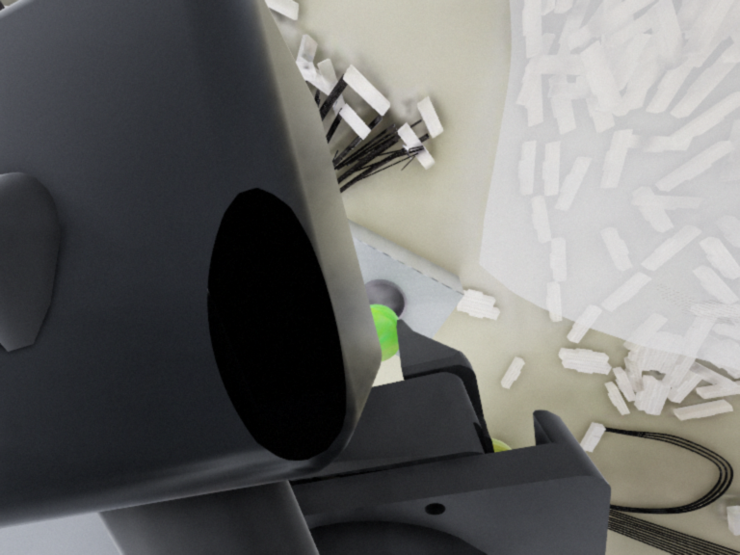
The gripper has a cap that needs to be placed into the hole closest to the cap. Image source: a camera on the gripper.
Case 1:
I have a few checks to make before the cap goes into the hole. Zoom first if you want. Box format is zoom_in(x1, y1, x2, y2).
zoom_in(340, 250, 460, 370)
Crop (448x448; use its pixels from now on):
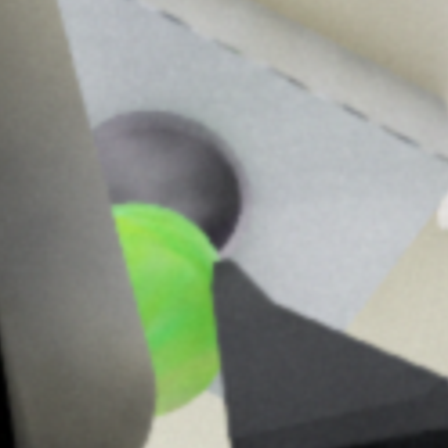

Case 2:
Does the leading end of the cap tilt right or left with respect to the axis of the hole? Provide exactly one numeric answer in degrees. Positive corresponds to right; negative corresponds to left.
-5

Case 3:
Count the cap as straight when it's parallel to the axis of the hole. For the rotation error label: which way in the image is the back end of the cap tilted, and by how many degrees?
Right, 5°

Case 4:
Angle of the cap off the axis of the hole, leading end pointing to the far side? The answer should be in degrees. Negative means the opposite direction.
10

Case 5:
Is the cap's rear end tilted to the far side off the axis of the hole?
no

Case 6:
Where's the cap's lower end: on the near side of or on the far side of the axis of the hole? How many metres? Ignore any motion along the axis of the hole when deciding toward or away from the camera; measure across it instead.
far side, 0.0076 m

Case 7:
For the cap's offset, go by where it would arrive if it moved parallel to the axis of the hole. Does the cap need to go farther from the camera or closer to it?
Closer to the camera, by 7.6 mm.
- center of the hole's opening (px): (156, 198)
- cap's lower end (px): (136, 283)
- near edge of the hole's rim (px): (180, 125)
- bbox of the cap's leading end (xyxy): [50, 202, 224, 361]
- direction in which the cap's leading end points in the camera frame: [0.07, -0.24, 0.97]
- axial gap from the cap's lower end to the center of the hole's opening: 0.0170 m
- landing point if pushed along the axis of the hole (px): (152, 234)
